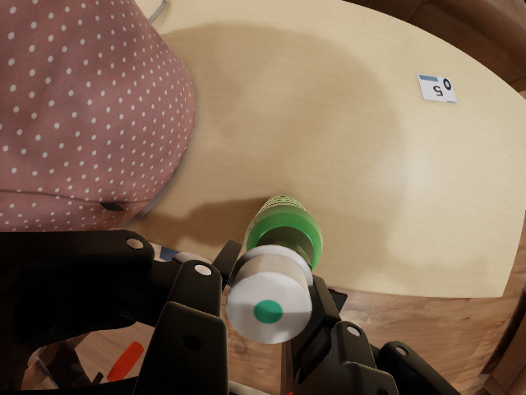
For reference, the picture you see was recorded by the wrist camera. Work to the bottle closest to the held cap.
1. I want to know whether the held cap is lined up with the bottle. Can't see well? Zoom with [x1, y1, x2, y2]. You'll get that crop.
[210, 230, 330, 350]
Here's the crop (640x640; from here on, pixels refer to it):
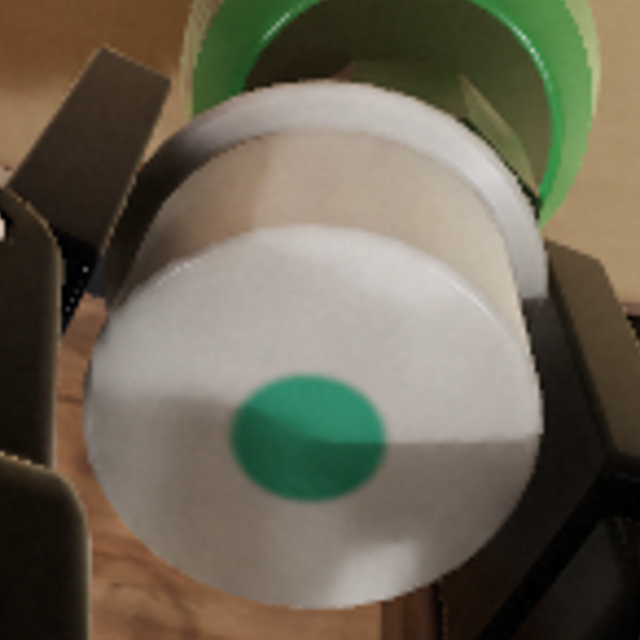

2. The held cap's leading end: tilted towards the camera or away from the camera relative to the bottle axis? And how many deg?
0 deg

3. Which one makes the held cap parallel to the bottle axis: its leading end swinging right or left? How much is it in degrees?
0 deg

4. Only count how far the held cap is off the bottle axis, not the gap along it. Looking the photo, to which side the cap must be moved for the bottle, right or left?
Right

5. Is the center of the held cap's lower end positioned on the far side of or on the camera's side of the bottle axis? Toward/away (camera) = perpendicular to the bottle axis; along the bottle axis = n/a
camera's side

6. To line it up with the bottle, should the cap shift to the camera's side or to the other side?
the other side

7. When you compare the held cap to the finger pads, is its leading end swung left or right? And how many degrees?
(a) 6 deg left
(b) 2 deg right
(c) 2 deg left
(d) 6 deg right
b
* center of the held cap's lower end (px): (324, 288)
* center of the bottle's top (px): (398, 245)
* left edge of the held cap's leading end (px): (104, 275)
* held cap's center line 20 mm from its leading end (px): (309, 413)
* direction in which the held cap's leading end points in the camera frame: [0.08, -0.06, 0.99]
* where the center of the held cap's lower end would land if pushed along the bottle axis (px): (333, 204)
